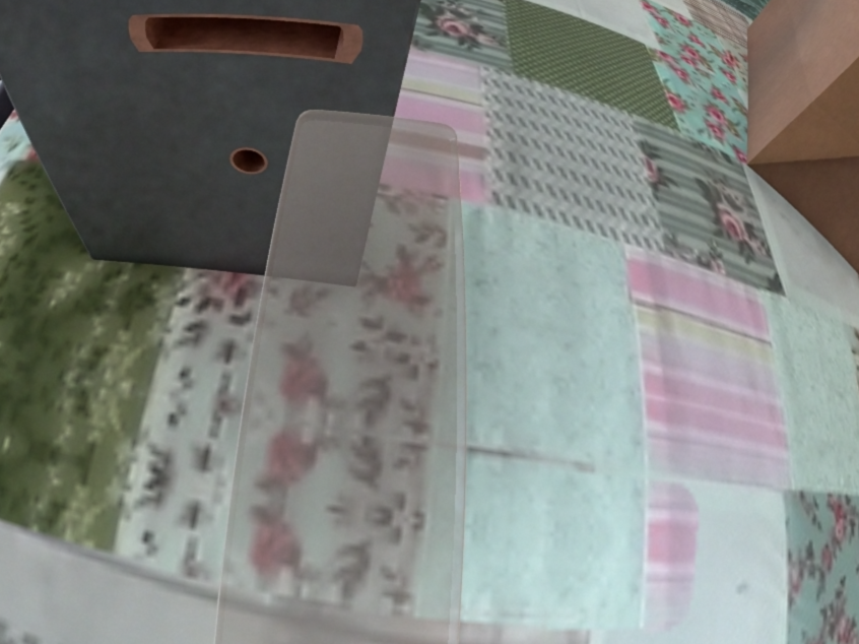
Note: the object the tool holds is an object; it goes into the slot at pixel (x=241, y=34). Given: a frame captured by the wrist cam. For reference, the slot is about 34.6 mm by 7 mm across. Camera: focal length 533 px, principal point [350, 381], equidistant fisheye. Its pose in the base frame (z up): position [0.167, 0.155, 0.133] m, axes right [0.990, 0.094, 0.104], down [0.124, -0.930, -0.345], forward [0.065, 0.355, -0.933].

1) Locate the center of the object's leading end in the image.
[378, 117]
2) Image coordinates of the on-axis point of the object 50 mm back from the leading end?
[359, 364]
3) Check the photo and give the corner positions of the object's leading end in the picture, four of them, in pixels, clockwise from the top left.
[301, 106], [454, 123], [451, 131], [301, 116]
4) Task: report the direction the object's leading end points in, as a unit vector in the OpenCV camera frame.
[0.08, -0.94, 0.34]
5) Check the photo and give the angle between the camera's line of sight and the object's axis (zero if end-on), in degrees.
41.4°
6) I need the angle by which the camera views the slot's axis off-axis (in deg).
35.2°
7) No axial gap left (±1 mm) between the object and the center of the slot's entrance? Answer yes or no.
Yes
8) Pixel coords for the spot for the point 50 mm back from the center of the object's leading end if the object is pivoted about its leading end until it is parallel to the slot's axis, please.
[353, 361]
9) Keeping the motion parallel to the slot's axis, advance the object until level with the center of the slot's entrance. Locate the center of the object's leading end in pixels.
[378, 116]
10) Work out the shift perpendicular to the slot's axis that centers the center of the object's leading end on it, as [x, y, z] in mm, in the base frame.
[-25.4, 0.0, 15.6]
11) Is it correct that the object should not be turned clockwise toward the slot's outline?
No
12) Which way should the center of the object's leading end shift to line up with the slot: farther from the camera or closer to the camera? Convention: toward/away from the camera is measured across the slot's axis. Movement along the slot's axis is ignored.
Closer
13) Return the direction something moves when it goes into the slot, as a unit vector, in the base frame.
[0.00, 1.00, 0.00]
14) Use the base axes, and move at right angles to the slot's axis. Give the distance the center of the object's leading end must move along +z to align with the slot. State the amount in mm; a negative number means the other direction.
16
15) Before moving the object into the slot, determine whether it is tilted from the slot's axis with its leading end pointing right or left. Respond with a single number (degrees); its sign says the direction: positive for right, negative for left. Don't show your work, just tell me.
-1.1
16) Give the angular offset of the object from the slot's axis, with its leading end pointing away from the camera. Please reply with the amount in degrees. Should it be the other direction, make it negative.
-0.5
